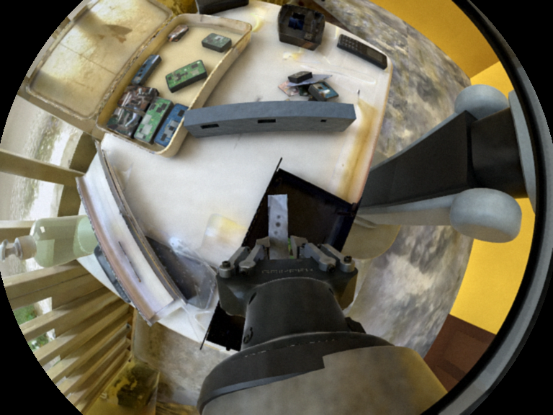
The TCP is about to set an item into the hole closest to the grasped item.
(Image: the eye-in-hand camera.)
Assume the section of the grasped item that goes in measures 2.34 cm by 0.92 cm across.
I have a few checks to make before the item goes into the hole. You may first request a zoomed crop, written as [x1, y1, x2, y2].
[190, 60, 430, 300]
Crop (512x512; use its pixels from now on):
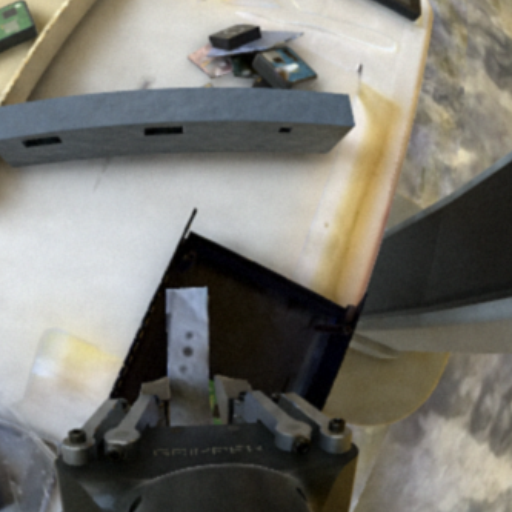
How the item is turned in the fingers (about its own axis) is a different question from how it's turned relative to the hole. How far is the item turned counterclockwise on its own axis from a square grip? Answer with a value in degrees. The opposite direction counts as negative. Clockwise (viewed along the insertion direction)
-1
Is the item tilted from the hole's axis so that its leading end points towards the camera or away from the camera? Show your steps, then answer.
If it were straight, the item would be seen about 86° from end-on
It's seen about 80° from end-on
Its tail end leans 86 - 80 = 6° towards the camera, so its leading end points away from the camera
Answer: Away
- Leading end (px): [187, 288]
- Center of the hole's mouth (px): [163, 130]
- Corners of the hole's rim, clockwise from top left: [143, 128], [184, 126], [183, 133], [144, 135]
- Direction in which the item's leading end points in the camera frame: [-0.05, -0.99, 0.11]
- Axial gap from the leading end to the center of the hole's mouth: 100.1 mm
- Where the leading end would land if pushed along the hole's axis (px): [177, 125]
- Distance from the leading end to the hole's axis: 10.5 mm
